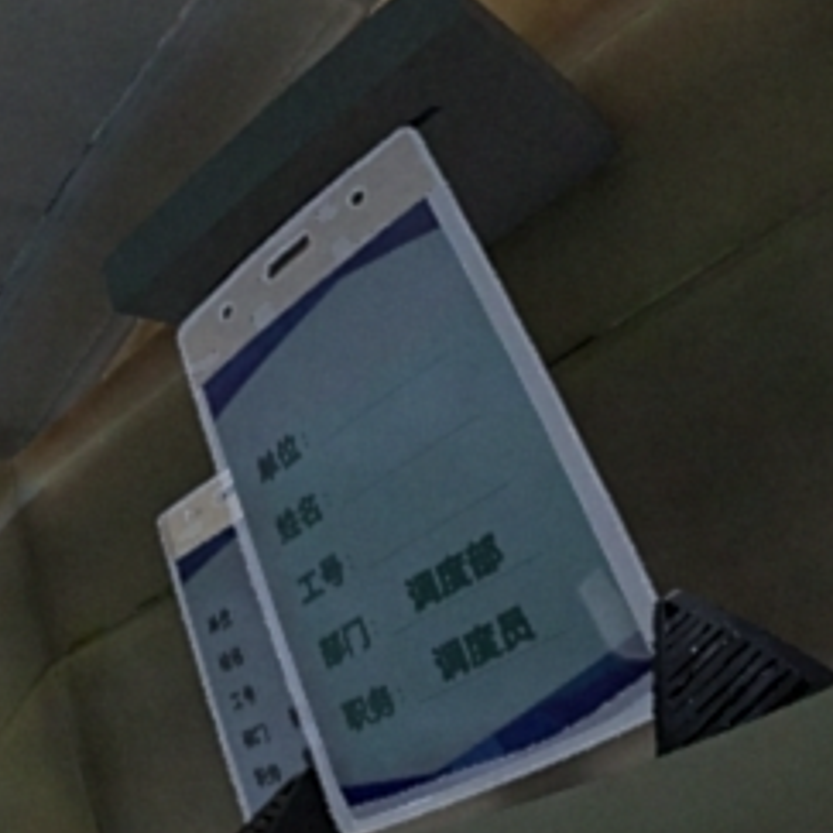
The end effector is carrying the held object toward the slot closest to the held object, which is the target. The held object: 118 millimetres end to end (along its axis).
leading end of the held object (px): [280, 233]
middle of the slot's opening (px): [310, 205]
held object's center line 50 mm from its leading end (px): [361, 435]
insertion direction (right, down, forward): [-0.31, -0.84, 0.44]
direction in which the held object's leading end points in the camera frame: [-0.33, -0.81, 0.48]
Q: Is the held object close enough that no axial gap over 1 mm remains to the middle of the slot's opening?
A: no
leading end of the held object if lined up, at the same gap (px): [324, 241]
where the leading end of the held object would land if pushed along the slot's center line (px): [267, 196]
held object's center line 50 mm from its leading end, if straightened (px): [356, 443]
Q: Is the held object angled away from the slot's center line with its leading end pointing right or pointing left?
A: left
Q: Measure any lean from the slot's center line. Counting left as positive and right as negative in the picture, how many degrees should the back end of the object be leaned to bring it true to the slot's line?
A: 2°
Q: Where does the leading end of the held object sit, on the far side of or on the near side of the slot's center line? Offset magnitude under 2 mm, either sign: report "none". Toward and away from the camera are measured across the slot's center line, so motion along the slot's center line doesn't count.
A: near side
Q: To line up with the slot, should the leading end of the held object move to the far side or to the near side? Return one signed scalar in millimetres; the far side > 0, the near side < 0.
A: 9
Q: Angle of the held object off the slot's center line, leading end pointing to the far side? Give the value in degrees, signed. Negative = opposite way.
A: 3
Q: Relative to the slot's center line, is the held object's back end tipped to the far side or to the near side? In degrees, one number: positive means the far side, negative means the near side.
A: -3
